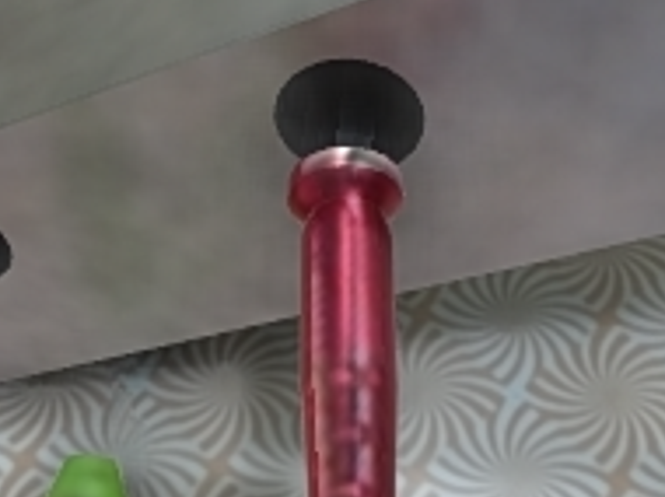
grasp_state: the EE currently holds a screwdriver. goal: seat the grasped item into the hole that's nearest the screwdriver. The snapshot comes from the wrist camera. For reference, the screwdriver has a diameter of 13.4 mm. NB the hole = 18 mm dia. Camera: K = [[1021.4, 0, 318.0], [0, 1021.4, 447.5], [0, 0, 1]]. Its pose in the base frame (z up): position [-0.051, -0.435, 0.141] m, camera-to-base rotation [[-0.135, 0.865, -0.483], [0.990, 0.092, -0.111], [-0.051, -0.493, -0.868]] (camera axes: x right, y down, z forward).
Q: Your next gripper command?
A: Swing the screwdriver's back end 5.7° left and 5.7° towards the camera, pivoting on its leading end. Move the screwdriver 2.0 mm towards the camera. Then slide it straight in.
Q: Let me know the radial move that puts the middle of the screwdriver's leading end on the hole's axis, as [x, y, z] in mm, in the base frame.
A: [0.0, 0.0, 2.0]
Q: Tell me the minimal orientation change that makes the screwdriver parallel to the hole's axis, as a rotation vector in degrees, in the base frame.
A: [0, -6, -5]
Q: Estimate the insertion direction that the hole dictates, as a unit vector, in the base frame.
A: [-1.00, -0.05, 0.00]
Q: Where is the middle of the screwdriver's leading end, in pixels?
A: (344, 178)
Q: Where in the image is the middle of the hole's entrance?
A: (349, 120)
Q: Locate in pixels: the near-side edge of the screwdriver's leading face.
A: (349, 139)
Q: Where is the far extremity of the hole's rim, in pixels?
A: (343, 175)
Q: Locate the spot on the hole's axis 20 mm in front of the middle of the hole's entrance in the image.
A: (335, 249)
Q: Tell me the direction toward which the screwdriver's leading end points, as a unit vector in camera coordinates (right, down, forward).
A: [-0.01, -0.92, 0.40]
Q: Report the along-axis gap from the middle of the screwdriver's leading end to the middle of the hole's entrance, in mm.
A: 7.3
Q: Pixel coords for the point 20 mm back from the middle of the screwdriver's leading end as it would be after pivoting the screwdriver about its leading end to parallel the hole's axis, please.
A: (330, 314)
